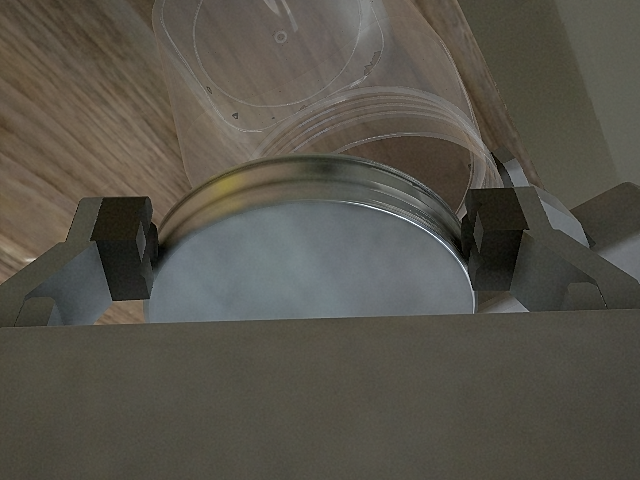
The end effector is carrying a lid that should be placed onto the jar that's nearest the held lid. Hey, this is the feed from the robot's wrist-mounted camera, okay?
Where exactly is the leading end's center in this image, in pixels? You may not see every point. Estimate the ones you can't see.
(310, 279)
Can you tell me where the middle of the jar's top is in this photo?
(380, 244)
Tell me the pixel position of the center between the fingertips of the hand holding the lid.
(309, 211)
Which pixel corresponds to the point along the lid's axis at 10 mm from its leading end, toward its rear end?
(311, 308)
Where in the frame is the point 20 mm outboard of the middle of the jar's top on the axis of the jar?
(404, 295)
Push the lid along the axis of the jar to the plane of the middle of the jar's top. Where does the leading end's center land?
(300, 251)
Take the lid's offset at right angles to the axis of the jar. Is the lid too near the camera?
Yes
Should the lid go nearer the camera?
No
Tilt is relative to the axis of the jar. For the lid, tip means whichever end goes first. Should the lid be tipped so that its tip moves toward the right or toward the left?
Its tip should move toward the left.
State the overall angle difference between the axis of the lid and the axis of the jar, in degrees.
14
